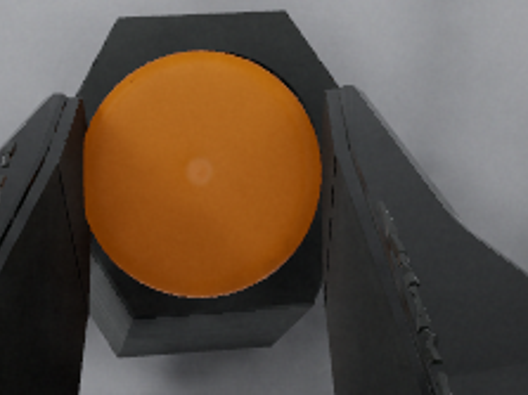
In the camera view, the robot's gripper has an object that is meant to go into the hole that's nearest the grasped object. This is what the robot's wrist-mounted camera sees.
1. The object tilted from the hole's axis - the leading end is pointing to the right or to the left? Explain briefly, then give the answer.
Leading end at (205, 176)
10 mm back along its center line: (199, 171)
If it were straight, that would be at (216, 150)
The difference has a component of 16.1 px to the left
At about 11.65 px/mm, that's 16.1 / 11.65 = 1.4 mm
Its tail end leans asin(1.4 / 10) = 8° that way, so its leading end points to the right
Final answer: right

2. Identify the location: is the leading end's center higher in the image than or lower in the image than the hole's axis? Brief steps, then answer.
Leading end at (205, 176), hole at (213, 156)
Gap along the axis ≈ 14.6 mm
Pushed straight in, it lands at (191, 208)
Its miss has a component of 52.2 px toward the bottom of the picture
Scale that way ≈ 10.01 px/mm
Offset = 52.2 / 10.01 = 5.2 mm
Final answer: lower

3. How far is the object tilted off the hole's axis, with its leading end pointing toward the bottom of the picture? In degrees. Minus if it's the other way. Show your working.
Leading end at (205, 176)
10 mm back along its center line: (199, 171)
If it were straight, that would be at (216, 150)
The difference has a component of 20.9 px toward the bottom of the picture
At about 11.6 px/mm, that's 20.9 / 11.6 = 1.8 mm
Its tail end leans asin(1.8 / 10) = 10° that way, so its leading end points toward the top of the picture
Final answer: -10

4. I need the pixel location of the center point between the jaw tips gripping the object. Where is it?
(198, 75)

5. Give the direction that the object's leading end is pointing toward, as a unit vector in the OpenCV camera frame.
[0.00, 0.24, 0.97]
